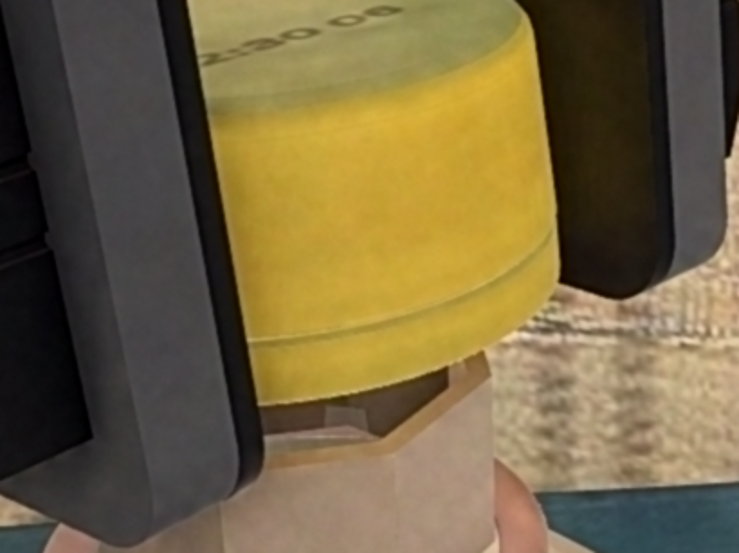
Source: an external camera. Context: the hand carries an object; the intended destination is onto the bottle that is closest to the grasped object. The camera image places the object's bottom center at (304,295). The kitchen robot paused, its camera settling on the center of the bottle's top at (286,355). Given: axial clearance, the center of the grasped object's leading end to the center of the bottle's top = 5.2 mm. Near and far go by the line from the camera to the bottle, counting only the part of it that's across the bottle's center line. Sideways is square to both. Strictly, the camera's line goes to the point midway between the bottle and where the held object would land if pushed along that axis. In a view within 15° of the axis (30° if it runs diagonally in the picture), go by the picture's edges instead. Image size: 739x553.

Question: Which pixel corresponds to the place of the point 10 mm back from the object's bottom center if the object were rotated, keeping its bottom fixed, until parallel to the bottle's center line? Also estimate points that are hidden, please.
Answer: (294,151)

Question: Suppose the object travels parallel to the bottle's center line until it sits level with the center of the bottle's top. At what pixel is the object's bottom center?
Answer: (309,366)

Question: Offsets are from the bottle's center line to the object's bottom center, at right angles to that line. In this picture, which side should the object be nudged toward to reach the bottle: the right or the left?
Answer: It should be nudged toward the left.

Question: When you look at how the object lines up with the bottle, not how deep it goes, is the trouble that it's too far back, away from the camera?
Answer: No

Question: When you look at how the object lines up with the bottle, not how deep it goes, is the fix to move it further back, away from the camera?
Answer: Yes

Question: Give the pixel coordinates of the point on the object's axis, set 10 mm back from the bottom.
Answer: (280,141)

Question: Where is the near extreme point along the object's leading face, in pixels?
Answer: (310,403)

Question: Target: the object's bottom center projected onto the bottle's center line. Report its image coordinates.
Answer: (281,284)

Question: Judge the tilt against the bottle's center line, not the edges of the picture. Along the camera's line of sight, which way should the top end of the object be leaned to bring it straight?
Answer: Toward the camera

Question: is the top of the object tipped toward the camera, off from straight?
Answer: no
